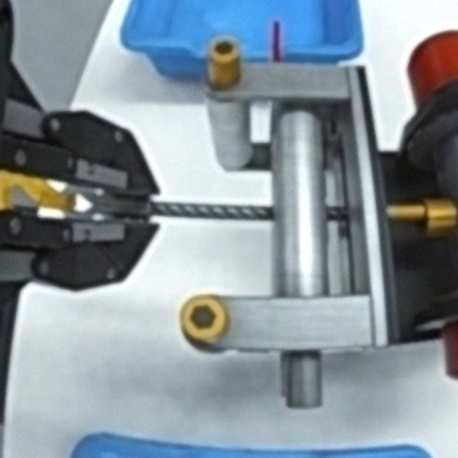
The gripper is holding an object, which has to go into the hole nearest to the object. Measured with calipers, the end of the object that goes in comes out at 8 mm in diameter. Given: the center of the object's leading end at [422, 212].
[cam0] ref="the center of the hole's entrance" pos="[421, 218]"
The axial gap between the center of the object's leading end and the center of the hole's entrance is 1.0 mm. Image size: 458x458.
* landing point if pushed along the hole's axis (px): [424, 211]
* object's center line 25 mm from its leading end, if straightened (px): [378, 213]
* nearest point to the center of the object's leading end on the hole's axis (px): [419, 218]
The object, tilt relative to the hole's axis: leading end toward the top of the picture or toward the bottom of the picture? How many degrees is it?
0°
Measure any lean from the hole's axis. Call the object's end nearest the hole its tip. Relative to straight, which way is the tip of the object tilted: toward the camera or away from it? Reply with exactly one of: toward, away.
away
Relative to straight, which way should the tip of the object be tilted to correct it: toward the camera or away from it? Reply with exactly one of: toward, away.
toward
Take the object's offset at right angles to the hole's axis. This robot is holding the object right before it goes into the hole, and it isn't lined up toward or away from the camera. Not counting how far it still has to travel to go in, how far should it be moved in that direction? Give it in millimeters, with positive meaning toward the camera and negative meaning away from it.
-4.3 mm
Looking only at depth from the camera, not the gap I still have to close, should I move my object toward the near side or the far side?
Toward the far side.
